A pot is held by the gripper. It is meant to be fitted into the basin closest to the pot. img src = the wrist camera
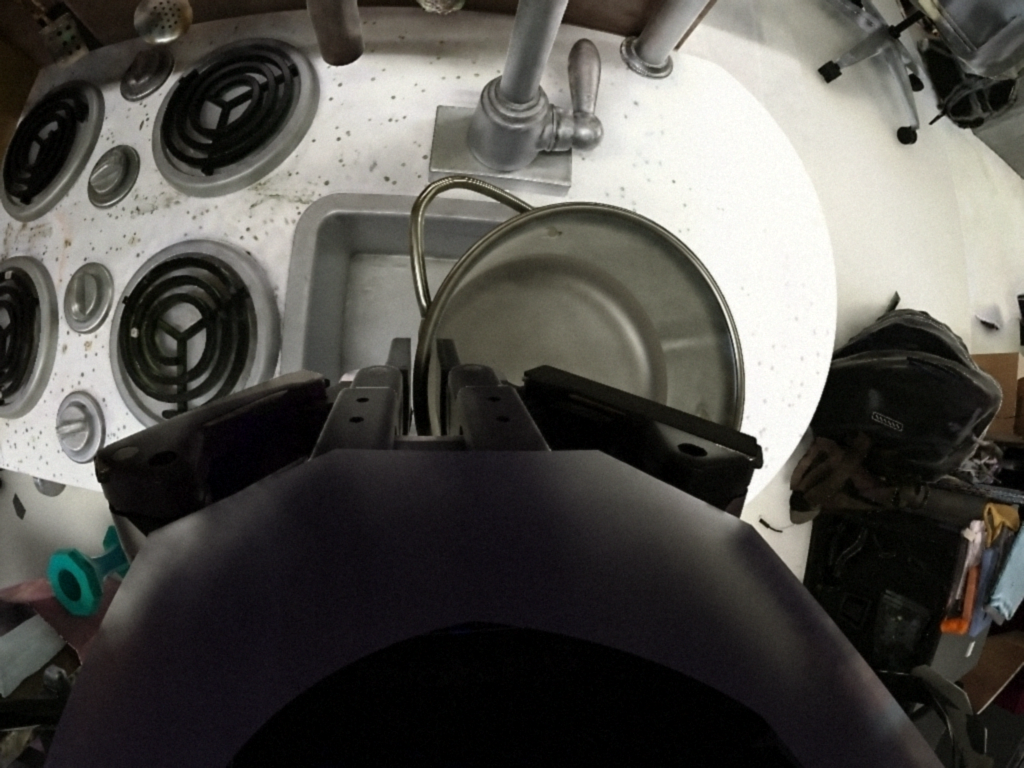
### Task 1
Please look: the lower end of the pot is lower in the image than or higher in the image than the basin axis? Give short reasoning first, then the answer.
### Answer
Leading end at [542, 388], basin at [485, 344]
Gap along the axis ≈ 75.8 mm
Pushed straight in, it lands at [516, 386]
Its miss has a component of 41.8 px toward the bottom of the picture
Scale that way ≈ 1.64 px/mm
Offset = 41.8 / 1.64 = 25.5 mm
Final answer: Lower
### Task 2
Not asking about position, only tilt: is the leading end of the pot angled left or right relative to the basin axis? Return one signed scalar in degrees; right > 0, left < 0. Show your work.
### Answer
Leading end at [542, 388]
10 mm back along its center line: [551, 388]
If it were straight, that would be at [547, 388]
The difference has a component of 4.0 px right
At about 2.24 px/mm, that's 4.0 / 2.24 = 1.8 mm
Its tail end leans asin(1.8 / 10) = 10° that way, so its leading end points left
Final answer: -10
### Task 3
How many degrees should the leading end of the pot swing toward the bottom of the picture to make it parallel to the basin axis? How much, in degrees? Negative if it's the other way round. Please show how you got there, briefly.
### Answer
Leading end at [542, 388]
10 mm back along its center line: [551, 388]
If it were straight, that would be at [547, 388]
The difference has a component of 0.3 px toward the top of the picture
At about 2.3 px/mm, that's 0.3 / 2.3 = 0.1 mm
Its tail end leans asin(0.1 / 10) = 1° that way, so its leading end points toward the bottom of the picture
Final answer: -1
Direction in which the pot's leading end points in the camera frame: [-0.32, 0.01, 0.95]
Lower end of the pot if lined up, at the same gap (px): [500, 331]
